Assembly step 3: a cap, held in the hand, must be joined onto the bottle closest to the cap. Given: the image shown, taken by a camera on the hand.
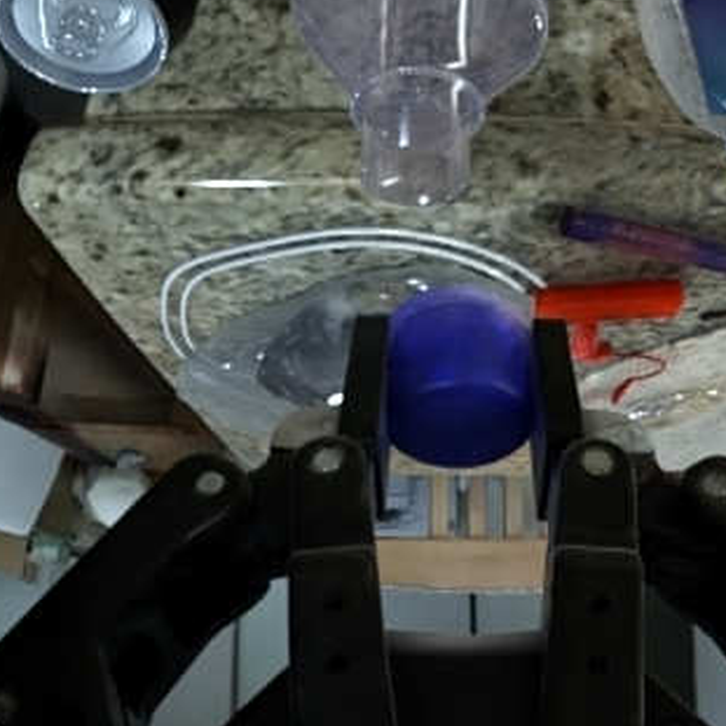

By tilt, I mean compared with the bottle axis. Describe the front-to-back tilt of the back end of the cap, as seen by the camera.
Leaning toward the camera
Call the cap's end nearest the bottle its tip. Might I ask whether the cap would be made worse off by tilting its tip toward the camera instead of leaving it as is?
No
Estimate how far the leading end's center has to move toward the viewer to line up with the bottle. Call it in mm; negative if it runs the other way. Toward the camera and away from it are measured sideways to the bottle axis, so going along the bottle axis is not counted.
1.2
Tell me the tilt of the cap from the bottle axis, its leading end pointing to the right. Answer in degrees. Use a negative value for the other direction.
0.6
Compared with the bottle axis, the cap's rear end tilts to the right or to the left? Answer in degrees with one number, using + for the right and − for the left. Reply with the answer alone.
-0.6
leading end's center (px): (457, 339)
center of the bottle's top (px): (414, 177)
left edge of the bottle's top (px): (358, 176)
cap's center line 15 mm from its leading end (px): (457, 396)
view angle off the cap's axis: 46.8 deg
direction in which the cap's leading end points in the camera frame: [-0.02, -0.67, 0.74]
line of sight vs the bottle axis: 55.8 deg
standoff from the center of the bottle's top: 39.2 mm
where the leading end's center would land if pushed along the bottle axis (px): (457, 181)
